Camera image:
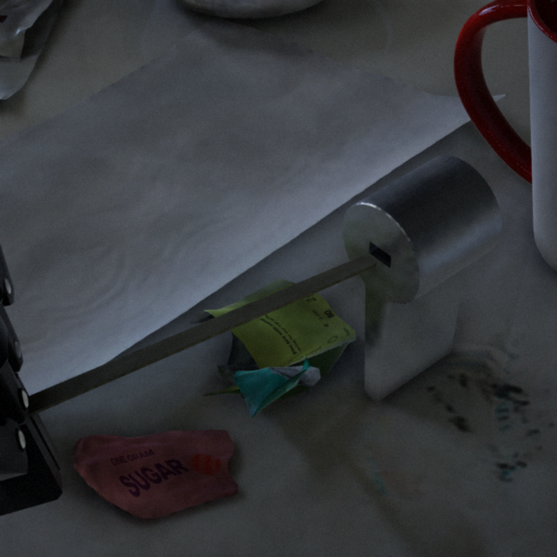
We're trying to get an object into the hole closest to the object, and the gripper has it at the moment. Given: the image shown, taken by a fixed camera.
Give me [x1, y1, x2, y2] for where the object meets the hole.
[300, 210, 410, 320]
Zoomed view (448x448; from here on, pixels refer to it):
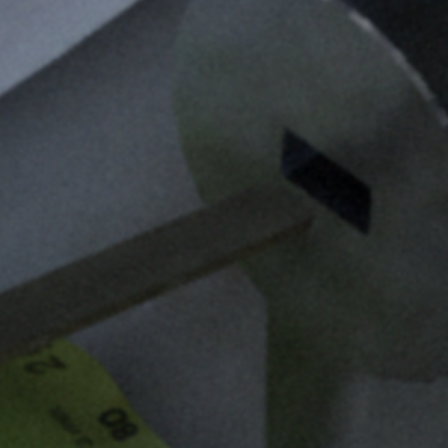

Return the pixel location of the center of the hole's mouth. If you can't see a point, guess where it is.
(326, 181)

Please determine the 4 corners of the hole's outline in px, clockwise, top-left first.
(283, 125), (372, 188), (368, 237), (280, 174)

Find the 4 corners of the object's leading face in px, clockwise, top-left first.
(270, 177), (322, 214), (319, 227), (267, 190)

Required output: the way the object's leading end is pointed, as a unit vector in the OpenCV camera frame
[0.72, -0.30, 0.62]

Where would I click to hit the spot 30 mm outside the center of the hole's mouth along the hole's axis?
(45, 353)

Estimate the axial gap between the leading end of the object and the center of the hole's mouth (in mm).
2

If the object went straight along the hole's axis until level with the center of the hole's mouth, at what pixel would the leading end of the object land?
(309, 193)

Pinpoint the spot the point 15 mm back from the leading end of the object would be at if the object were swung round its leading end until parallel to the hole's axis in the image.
(157, 287)

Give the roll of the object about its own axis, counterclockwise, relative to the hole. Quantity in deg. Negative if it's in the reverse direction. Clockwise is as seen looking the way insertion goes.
-1

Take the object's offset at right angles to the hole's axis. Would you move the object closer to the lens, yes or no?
Yes

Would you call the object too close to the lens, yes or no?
No

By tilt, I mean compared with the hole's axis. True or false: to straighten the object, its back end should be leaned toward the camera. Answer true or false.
false

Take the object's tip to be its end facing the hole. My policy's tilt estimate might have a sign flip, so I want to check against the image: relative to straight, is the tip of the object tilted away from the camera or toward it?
The tip is tilted away from the camera.

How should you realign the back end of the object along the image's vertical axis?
Tilt it down

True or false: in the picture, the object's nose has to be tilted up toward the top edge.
True
